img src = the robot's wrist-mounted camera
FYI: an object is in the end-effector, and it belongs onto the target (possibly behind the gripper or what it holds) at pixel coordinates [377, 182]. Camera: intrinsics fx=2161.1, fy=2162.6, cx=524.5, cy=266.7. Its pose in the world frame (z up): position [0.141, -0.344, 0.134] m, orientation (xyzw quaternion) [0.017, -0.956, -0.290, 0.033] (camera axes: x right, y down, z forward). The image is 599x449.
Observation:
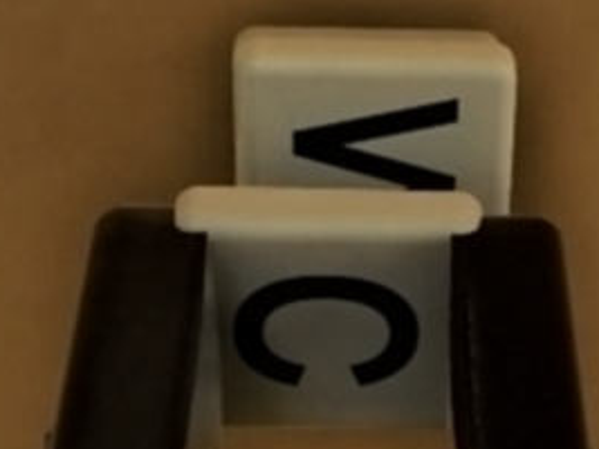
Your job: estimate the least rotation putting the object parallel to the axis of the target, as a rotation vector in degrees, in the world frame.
[11, 0, 0]
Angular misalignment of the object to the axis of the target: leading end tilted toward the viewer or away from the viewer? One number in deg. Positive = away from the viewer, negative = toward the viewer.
-11
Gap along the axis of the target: 13.4 mm
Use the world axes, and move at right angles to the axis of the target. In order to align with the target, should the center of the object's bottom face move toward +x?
No
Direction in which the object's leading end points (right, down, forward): [-0.05, -0.70, 0.71]
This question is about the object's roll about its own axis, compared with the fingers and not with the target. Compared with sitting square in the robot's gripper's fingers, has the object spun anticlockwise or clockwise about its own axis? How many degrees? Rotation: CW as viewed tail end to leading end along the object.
Clockwise, 1°
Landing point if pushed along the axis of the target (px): (332, 180)
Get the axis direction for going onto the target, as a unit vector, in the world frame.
[0.00, 0.00, -1.00]
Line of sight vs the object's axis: 45°
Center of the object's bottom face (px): (328, 289)
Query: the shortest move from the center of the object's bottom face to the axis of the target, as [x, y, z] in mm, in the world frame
[-3.1, 0.1, 0.0]
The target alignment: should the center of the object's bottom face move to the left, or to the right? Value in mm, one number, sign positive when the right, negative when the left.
3.1
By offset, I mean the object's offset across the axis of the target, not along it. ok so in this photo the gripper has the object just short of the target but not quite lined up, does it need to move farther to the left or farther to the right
farther to the right
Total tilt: 11°
